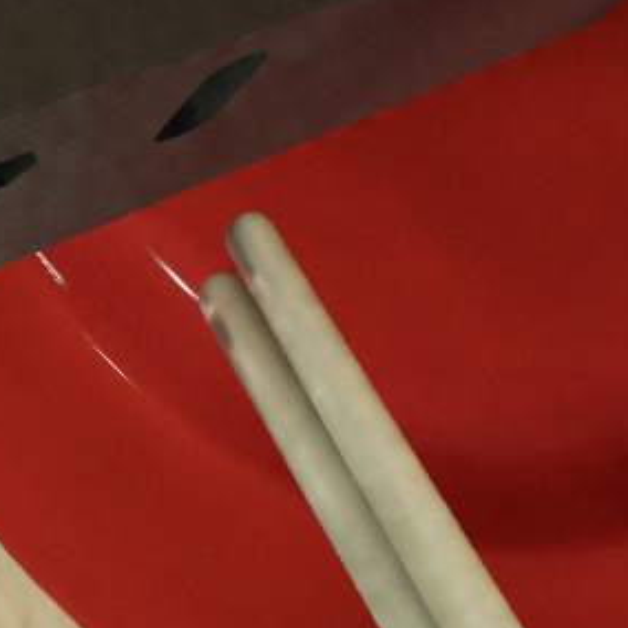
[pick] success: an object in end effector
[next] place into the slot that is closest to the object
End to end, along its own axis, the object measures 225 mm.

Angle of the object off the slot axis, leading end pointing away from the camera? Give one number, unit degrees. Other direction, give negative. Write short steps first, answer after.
If it were straight, the object would be seen about 80° from end-on
It's seen about 60° from end-on
Its tail end leans 80 - 60 = 20° toward the camera, so its leading end points away from the camera
So: 20
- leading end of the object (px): (227,253)
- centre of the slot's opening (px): (210,97)
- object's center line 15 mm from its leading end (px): (321,410)
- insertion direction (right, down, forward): [-0.54, -0.82, 0.20]
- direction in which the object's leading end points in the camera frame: [-0.52, -0.68, 0.51]
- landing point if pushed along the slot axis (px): (153,129)
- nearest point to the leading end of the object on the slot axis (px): (285,219)
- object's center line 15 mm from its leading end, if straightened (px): (330,424)
